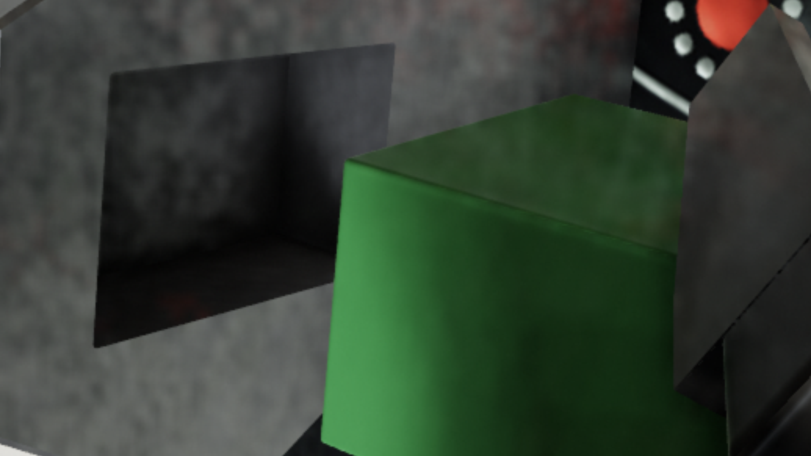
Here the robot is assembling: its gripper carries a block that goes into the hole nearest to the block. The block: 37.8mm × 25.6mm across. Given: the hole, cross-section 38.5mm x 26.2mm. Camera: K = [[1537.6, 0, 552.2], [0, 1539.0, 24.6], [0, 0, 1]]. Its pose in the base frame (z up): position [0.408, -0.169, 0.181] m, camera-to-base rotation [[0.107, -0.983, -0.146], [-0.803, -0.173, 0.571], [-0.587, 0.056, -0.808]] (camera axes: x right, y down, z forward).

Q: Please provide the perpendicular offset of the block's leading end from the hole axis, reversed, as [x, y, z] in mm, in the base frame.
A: [1.7, 0.0, 3.9]
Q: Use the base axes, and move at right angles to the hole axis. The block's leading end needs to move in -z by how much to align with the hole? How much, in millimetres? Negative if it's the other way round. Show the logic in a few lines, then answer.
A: Move down in the image ≈ -0.2 mm, along [-0.93, 0.00, 0.36]
Move away from the camera ≈ -4.2 mm, along [-0.36, 0.00, -0.93]
z: -0.2 × 0.36 + -4.2 × -0.93 = 3.8 mm
So: -3.8
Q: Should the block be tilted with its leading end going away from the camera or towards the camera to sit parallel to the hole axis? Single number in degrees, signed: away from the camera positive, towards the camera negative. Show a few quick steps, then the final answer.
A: If it were straight, the block would be seen about 54° from end-on
It's seen about 59° from end-on
Its back end leans 59 - 54 = 5° away from the camera, so its leading end points towards the camera
So: 5
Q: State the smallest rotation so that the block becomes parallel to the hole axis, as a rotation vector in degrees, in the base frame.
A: [-5, 0, 1]
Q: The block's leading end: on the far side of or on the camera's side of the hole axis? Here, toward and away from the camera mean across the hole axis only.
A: far side
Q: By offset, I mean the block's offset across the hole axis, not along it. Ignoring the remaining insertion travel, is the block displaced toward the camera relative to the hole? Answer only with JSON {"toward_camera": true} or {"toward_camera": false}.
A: {"toward_camera": false}
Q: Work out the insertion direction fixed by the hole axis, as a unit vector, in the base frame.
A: [0.00, 1.00, 0.00]
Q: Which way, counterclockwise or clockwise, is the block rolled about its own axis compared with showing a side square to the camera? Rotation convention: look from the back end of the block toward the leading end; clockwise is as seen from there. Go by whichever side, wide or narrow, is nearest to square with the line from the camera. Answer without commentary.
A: counterclockwise
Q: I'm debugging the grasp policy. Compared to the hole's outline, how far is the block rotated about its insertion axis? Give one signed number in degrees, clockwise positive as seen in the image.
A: -2°
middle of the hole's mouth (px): [257, 182]
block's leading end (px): [457, 251]
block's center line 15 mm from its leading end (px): [593, 294]
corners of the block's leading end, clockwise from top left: [341, 157], [573, 92], [546, 324], [317, 443]
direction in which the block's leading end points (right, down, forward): [-0.85, -0.19, 0.49]
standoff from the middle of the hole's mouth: 23.4 mm
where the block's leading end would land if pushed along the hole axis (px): [283, 193]
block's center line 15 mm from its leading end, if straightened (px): [586, 294]
